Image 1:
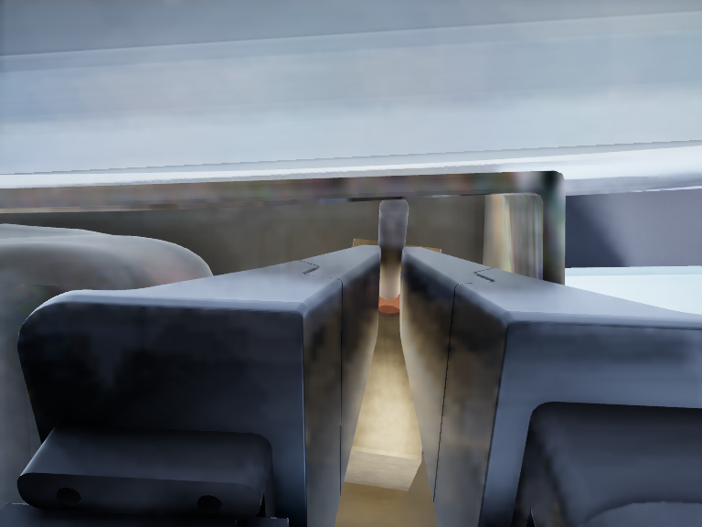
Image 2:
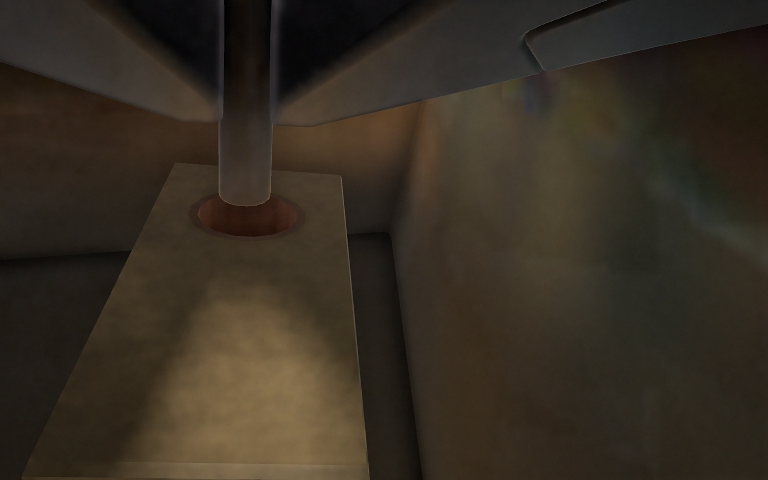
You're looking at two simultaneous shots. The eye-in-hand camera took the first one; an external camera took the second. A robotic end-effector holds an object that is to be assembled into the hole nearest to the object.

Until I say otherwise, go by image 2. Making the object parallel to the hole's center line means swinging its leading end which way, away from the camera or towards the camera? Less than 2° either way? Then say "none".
away
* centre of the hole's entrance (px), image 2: [248, 213]
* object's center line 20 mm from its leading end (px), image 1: [391, 243]

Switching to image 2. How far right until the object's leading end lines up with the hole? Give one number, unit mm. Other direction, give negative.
0.4
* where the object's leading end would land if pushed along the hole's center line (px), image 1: [388, 294]
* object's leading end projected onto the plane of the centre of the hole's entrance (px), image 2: [244, 215]
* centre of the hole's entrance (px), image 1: [389, 292]

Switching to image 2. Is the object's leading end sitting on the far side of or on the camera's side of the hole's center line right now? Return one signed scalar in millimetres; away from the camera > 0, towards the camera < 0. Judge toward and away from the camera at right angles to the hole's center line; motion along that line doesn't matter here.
-0.6
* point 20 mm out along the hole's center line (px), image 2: [253, 31]
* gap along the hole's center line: 2.1 mm
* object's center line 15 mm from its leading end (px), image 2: [246, 59]
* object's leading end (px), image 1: [388, 290]
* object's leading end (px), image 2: [244, 198]
